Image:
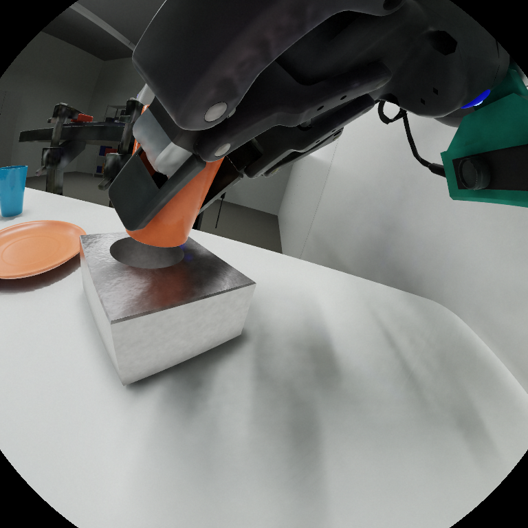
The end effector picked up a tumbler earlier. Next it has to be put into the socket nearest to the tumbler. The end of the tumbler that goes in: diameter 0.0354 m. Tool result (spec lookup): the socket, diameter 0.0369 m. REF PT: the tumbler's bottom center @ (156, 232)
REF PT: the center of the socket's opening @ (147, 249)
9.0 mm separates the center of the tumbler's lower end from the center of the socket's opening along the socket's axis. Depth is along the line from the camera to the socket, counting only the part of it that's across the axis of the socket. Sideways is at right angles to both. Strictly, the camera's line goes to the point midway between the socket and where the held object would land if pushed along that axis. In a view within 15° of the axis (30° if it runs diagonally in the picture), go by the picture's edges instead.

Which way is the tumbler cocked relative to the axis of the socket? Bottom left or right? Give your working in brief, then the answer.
Bottom at (156, 232)
10 mm back along its center line: (160, 212)
If it were straight, that would be at (159, 211)
The difference has a component of 1.7 px right
At about 2.15 px/mm, that's 1.7 / 2.15 = 0.8 mm
Its tail end leans asin(0.8 / 10) = 5° that way, so its bottom points left
Answer: Left
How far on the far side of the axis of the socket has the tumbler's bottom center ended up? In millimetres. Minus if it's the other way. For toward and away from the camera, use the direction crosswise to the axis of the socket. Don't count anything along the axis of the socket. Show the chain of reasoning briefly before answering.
Bottom at (156, 232), socket at (147, 249)
Gap along the axis ≈ 9.0 mm
Pushed straight in, it lands at (154, 250)
Its miss has a component of 0.2 px away from the camera
Scale that way ≈ 0.85 px/mm
Offset = 0.2 / 0.85 = 0.2 mm
Answer: 0.2
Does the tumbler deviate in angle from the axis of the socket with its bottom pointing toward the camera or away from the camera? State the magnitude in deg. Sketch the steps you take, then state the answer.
If it were straight, the tumbler would be seen about 71° from end-on
It's seen about 67° from end-on
Its tail end leans 71 - 67 = 4° toward the camera, so its bottom points away from the camera
Answer: Away, 4 degrees
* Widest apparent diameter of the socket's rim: 75 px
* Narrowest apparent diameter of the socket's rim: 32 px
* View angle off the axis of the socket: 66 degrees
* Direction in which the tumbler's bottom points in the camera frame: [-0.37, 0.85, 0.37]
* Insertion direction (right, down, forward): [-0.28, 0.89, 0.37]
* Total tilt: 6 degrees
